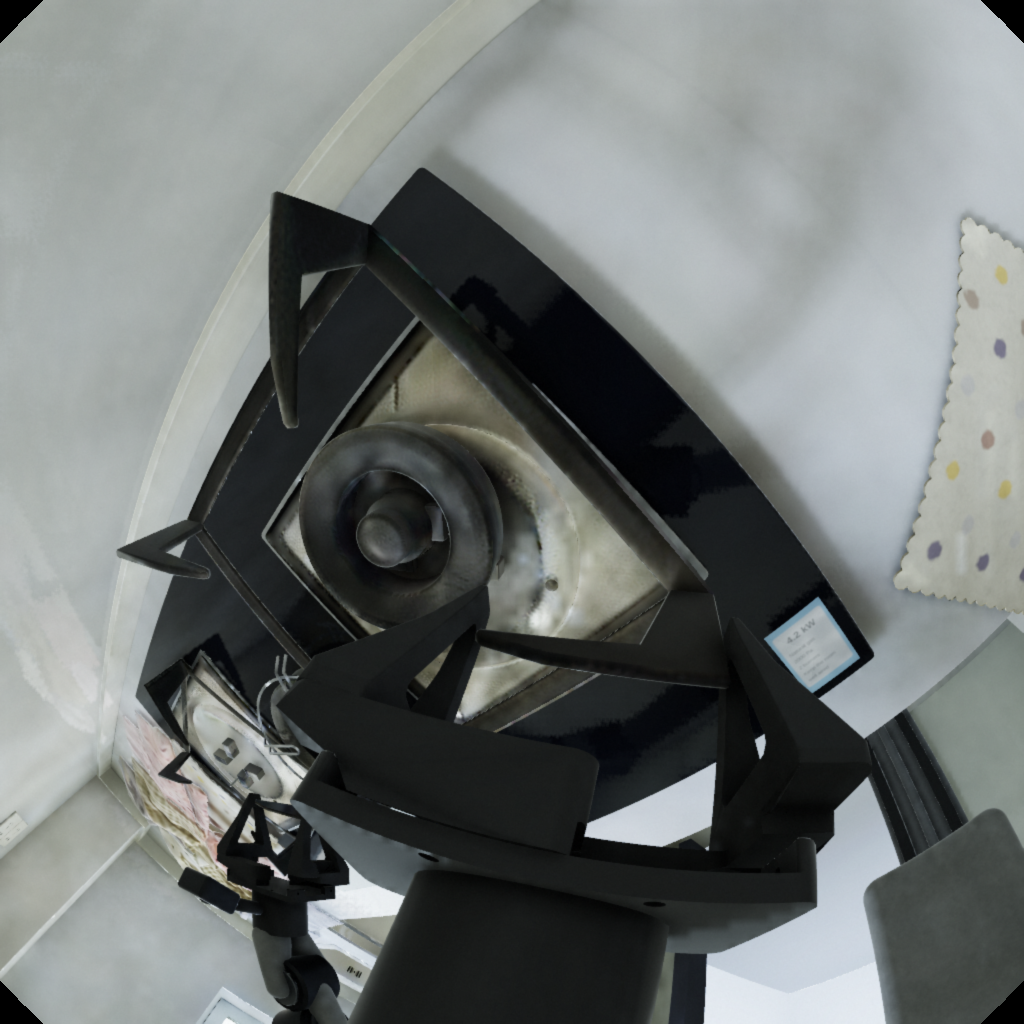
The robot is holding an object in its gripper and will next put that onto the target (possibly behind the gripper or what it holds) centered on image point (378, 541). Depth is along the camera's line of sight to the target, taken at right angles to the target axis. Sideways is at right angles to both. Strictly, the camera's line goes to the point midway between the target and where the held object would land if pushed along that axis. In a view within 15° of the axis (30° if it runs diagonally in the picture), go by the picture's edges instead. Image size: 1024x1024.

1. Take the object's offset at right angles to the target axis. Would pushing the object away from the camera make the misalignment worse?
No

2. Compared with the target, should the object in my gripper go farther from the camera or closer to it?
It should go farther from the camera.

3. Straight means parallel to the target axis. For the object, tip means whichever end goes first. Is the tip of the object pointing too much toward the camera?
Yes

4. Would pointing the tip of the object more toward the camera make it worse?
Yes

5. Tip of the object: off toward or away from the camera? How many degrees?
Toward, 2°
